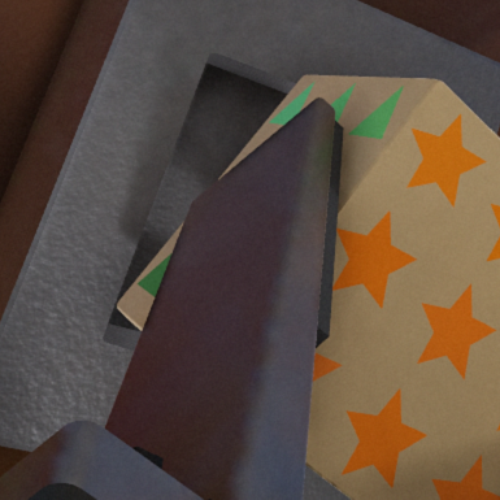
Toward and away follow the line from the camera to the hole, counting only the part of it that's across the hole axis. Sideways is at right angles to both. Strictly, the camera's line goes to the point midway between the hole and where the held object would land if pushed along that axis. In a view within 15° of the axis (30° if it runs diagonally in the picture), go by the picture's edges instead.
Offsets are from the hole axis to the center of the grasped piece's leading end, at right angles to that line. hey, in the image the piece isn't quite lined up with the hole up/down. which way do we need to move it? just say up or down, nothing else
up
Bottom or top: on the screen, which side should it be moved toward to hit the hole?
top
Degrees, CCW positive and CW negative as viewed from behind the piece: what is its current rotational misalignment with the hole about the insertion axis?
-21°
